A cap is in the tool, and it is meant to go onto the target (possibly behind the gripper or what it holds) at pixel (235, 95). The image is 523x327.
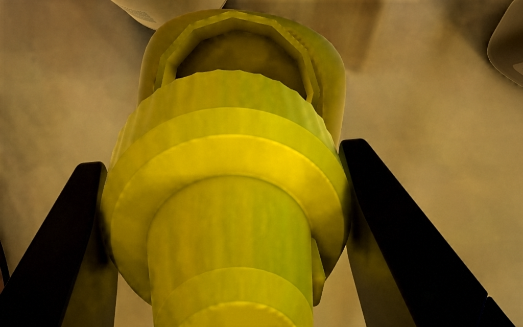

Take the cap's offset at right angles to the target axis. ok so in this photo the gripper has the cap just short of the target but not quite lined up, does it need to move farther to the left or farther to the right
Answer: farther to the right

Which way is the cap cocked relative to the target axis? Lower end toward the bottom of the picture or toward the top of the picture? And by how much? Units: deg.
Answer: up, 24.5°

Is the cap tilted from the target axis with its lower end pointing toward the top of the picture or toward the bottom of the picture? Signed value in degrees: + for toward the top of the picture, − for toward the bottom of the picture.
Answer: 24.5

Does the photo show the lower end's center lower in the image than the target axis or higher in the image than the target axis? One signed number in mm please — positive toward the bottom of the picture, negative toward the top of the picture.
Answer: 15.4

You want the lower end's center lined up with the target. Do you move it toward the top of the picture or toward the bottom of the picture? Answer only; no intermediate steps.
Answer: up

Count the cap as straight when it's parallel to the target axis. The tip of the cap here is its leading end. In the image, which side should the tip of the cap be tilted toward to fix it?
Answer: Right
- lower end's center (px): (225, 175)
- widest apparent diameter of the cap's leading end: 224 px
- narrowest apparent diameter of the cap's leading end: 195 px
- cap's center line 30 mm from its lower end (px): (231, 279)
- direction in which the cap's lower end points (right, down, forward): [-0.08, -0.47, 0.88]
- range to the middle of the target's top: 12.6 cm
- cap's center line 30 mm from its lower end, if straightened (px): (213, 194)
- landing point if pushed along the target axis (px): (229, 168)
